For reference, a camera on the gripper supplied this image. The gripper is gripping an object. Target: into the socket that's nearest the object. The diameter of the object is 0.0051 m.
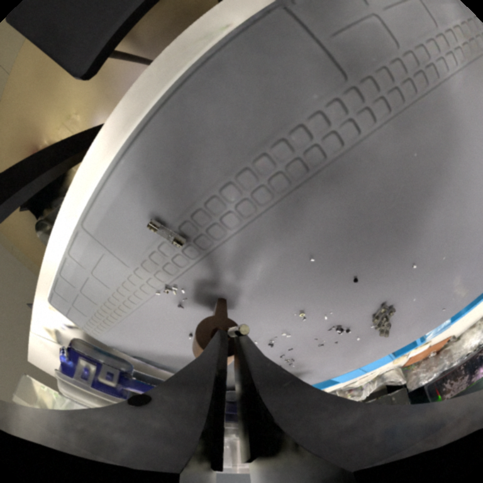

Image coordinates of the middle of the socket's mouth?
(220, 335)

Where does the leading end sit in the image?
(228, 333)

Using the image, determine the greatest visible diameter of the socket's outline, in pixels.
19 px

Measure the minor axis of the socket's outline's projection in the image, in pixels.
16 px

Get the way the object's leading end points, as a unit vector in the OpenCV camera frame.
[-0.39, 0.44, 0.81]

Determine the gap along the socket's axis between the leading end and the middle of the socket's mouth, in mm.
11 mm

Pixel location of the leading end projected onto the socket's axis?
(224, 325)

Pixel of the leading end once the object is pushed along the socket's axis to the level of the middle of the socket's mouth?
(224, 342)

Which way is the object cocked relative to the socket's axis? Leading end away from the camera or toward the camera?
Away

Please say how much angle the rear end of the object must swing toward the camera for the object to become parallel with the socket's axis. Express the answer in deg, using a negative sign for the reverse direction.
-19

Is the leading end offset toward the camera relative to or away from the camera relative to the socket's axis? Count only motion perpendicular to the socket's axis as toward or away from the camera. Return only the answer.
Toward

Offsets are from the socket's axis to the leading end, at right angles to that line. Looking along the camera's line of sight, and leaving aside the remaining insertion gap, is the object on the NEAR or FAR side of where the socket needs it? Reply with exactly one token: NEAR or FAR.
NEAR

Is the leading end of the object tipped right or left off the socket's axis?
Left

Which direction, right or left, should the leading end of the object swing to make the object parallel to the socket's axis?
Right

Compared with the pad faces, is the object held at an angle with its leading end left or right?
Left

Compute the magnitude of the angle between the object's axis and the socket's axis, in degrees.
24 degrees
